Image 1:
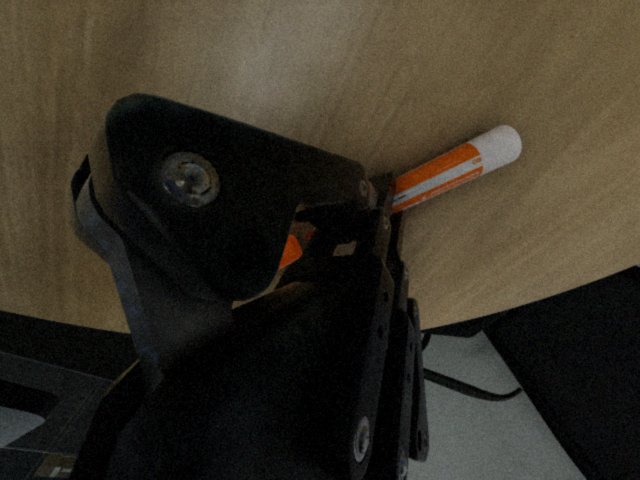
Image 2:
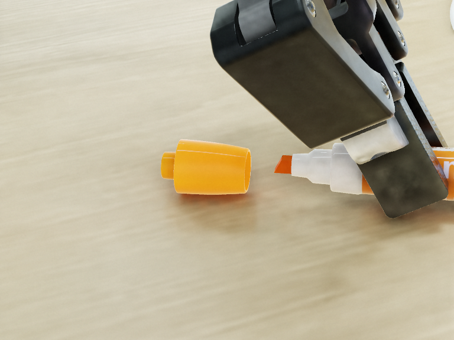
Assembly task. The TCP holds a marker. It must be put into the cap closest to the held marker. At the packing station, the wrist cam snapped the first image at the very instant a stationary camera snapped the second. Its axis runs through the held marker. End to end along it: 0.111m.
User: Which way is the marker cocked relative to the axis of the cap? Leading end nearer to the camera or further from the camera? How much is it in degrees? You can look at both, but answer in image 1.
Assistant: Further, 1°
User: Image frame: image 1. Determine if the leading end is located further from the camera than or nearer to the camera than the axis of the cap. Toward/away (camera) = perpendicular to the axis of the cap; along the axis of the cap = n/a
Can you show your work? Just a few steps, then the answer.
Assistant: Image 1: leading end at (306, 237), cap at (296, 245)
Image 2: leading end at (274, 166), cap at (247, 170)
Let g be the gap along the axis, d the offset away from image 1's camera, and s the offset downward in image 1
s ≈ -1.6 mm
In image 1 it looks 7.7 mm out along the axis: 0.96 g + 0.3 d = 7.7
In image 2 it looks -2.1 mm across the axis (down is positive): 1.0 d + 0.04 s = -2.1
Solving: g = 8.7 mm, d = -2.0 mm
Final answer: Nearer
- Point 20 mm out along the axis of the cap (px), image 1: (325, 231)
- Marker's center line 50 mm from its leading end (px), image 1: (386, 199)
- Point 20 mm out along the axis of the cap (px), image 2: (307, 175)
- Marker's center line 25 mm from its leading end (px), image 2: (350, 170)
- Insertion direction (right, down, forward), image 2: [-0.98, -0.07, 0.17]
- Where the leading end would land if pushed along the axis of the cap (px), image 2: (248, 164)
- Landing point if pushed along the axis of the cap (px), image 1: (294, 243)
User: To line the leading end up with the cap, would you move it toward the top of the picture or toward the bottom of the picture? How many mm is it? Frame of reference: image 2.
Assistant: Down, 2.1 mm
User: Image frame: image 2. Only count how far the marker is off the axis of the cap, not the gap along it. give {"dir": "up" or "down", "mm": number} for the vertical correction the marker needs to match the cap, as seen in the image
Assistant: {"dir": "down", "mm": 2.1}
